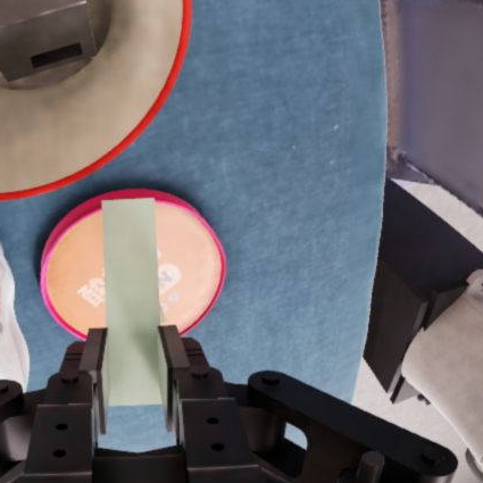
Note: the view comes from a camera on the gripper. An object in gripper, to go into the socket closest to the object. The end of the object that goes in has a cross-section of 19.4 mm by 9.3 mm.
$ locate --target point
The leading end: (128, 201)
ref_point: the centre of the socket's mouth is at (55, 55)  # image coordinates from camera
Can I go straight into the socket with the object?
Not yet. Tilt the object's tail end 13° right and 7° farther from the camera, pivoting on its leading end. Move the object 12.3 mm left. Then guide it straight in.
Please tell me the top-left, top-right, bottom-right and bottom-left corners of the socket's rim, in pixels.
(27, 58), (79, 42), (83, 54), (33, 68)
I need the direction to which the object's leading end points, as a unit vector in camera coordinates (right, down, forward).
[-0.04, -1.00, 0.09]
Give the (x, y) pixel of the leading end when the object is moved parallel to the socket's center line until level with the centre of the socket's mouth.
(85, 46)
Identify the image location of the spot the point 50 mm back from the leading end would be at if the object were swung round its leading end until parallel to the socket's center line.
(163, 329)
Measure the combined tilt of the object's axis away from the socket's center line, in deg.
15°
